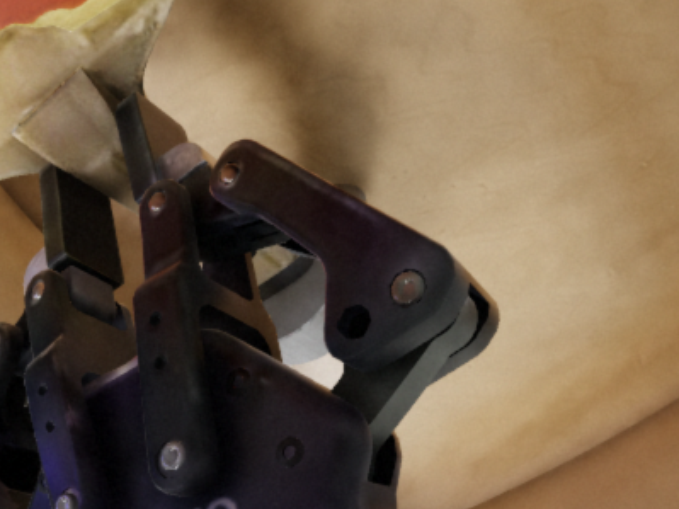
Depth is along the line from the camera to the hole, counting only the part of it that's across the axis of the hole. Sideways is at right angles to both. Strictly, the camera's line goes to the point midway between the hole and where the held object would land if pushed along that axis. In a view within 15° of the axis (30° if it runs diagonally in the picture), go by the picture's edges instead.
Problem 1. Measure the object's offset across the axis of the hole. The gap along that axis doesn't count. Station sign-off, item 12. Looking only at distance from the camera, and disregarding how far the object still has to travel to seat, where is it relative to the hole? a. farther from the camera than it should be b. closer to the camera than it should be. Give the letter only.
a
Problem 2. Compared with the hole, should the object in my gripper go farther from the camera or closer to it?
It should go closer to the camera.
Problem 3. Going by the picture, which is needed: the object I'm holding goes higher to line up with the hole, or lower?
lower
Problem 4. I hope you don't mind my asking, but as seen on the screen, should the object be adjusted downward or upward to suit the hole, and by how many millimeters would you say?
Downward, 2 mm
